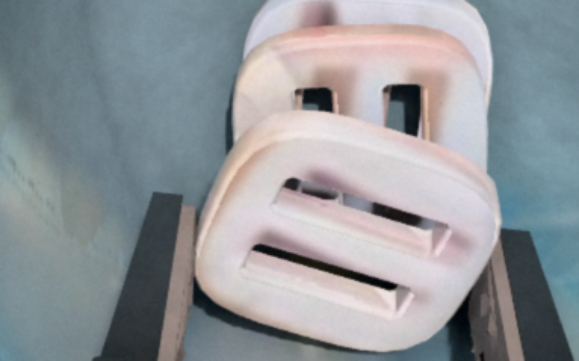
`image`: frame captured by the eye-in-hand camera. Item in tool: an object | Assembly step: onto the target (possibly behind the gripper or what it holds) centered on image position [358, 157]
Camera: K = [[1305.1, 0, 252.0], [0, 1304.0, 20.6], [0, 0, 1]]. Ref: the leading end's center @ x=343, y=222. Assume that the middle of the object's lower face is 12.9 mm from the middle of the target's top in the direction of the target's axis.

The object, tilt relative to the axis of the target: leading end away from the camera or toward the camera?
Toward
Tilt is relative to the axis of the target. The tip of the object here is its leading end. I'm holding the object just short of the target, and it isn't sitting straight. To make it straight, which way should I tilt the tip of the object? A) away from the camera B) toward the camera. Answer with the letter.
A
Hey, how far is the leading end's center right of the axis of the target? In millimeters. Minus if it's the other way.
-2
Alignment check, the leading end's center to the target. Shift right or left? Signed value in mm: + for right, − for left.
2
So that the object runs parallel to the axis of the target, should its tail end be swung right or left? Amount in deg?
0 degrees
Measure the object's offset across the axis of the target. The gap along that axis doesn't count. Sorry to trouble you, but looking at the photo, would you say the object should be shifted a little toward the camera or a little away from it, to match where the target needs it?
toward
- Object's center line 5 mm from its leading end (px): x=343, y=246
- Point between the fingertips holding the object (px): x=334, y=259
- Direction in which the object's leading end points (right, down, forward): [0.06, -0.57, 0.82]
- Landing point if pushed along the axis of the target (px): x=343, y=170
